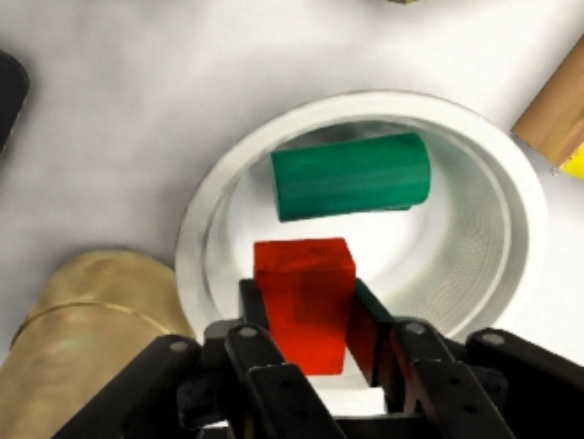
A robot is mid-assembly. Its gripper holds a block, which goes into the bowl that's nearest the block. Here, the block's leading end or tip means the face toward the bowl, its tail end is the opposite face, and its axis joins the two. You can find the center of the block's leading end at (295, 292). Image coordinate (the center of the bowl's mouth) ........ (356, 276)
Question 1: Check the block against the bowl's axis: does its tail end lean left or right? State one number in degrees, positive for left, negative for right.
-1
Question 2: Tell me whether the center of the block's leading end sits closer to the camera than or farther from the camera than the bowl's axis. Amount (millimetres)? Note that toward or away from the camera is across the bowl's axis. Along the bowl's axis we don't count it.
closer, 13.7 mm
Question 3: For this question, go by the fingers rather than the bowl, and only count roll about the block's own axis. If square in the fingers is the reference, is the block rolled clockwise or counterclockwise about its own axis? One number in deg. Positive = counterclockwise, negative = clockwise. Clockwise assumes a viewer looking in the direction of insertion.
+2
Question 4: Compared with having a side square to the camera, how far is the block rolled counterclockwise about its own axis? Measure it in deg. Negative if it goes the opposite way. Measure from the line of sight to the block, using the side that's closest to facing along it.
-12
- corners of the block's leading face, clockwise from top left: (253, 237), (344, 236), (332, 341), (251, 341)
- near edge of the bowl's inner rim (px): (318, 124)
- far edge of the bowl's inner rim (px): (384, 387)
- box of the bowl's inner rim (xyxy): [194, 116, 525, 390]
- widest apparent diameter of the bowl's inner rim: 337 px
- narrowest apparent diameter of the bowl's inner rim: 269 px
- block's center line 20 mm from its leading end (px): (302, 327)
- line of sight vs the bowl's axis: 37 deg
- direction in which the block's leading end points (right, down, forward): [0.00, -0.46, 0.89]
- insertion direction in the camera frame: [0.01, -0.47, 0.88]
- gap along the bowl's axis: 18.6 mm
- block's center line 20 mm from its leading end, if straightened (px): (301, 327)
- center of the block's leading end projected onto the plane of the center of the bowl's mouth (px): (290, 265)
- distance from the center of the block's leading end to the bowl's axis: 28.8 mm
